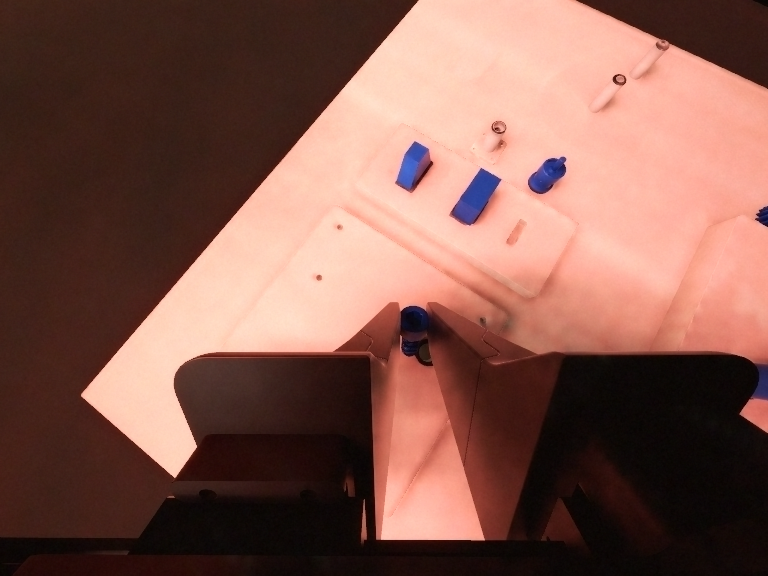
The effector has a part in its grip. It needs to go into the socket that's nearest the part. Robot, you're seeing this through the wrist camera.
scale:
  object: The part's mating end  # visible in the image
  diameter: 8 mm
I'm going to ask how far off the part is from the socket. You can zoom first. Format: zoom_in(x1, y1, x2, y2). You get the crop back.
zoom_in(360, 290, 460, 390)
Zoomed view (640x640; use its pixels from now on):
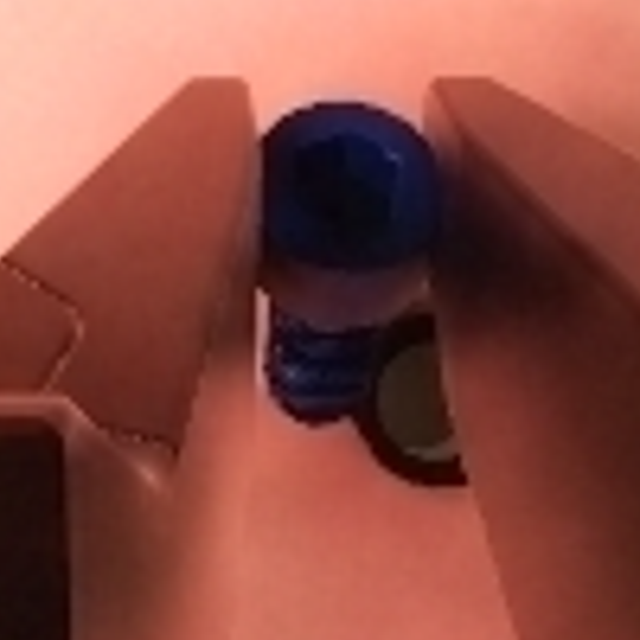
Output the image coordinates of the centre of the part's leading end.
(316, 375)
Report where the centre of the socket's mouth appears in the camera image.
(434, 400)
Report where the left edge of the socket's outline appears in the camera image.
(376, 400)
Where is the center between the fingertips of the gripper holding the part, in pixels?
(316, 155)
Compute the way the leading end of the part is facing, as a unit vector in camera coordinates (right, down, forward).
[0.01, 0.62, 0.79]
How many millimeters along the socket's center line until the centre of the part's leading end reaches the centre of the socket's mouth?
Unclear from nearly end-on: probably 1 to 15 mm. A look from the side would settle it.
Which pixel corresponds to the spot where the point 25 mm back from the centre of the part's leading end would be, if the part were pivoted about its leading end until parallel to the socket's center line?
(352, 387)
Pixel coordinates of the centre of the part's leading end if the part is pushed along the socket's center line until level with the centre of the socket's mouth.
(311, 373)
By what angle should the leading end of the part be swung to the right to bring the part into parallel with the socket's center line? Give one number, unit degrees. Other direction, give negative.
0
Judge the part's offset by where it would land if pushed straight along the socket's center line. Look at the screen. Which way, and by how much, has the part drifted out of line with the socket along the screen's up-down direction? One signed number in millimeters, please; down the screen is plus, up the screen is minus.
-2 mm
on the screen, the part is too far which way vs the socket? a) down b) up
b
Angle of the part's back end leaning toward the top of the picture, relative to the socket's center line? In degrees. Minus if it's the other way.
26
